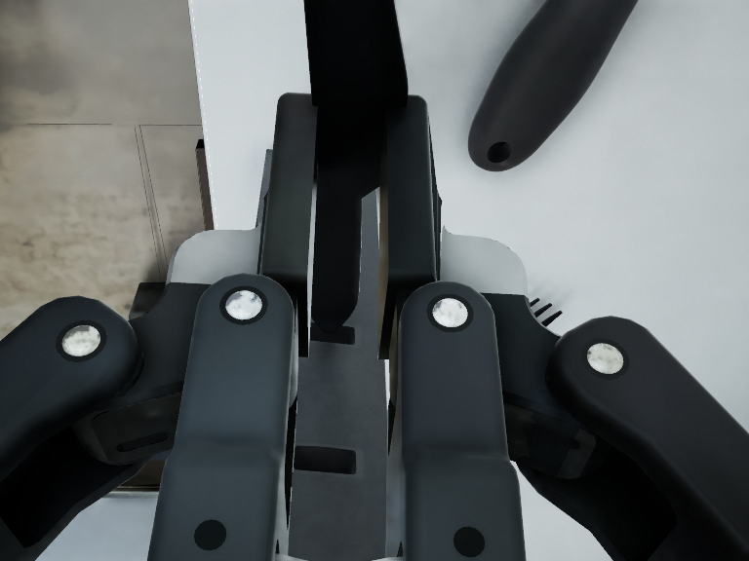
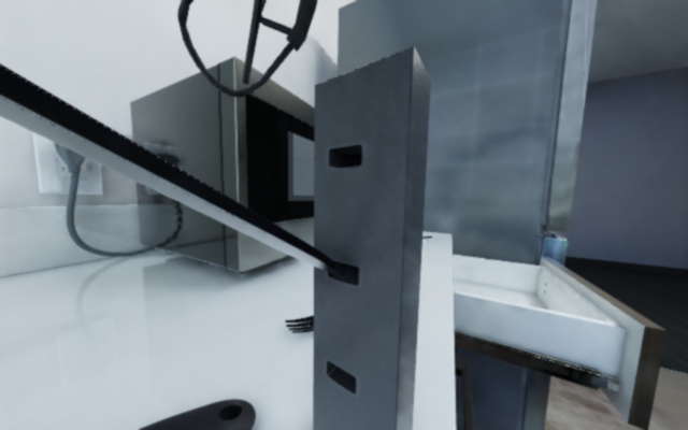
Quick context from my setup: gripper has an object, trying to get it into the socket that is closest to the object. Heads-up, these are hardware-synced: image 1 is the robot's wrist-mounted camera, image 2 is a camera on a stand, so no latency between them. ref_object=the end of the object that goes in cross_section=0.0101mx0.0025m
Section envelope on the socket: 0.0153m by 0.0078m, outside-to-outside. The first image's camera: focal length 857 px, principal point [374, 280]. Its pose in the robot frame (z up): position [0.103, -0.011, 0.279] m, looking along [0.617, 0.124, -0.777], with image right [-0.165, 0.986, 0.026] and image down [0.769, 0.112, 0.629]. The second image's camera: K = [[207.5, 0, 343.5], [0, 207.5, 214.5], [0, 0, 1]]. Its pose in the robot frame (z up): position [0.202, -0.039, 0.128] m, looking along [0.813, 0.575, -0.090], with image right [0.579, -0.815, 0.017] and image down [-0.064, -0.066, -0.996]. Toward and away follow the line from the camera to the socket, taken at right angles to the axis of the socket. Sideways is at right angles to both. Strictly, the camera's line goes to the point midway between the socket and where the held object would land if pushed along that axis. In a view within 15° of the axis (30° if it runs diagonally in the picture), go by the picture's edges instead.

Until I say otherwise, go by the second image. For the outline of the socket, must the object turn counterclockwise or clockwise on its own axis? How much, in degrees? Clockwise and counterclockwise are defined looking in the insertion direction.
Clockwise, 3 deg

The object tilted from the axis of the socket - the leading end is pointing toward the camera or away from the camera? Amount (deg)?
Away, 23 deg

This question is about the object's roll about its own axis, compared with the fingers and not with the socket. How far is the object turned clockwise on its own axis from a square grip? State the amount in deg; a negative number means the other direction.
-2

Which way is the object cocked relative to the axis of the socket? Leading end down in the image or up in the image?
Down

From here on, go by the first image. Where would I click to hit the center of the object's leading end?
[328, 329]

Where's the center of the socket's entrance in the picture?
[328, 332]

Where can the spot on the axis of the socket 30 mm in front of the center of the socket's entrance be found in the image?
[343, 250]

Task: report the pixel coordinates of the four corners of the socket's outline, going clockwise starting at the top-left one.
[302, 321], [354, 326], [354, 345], [301, 339]

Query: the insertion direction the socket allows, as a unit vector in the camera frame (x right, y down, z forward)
[-0.16, 0.77, 0.62]

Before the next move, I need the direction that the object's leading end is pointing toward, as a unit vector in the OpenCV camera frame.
[-0.07, 0.34, 0.94]

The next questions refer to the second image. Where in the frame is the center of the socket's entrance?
[342, 272]

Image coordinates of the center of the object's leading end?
[340, 273]

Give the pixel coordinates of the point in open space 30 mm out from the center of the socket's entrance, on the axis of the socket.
[281, 302]

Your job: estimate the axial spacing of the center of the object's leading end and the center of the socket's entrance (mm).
1.7 mm

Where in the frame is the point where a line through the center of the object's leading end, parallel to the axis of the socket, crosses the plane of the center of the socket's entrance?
[342, 272]

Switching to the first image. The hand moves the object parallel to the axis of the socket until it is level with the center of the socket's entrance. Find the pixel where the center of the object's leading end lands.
[327, 333]

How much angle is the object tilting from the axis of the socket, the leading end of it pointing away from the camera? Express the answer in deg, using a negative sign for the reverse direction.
31

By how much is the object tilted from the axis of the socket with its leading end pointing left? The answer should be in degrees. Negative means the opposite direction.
-2
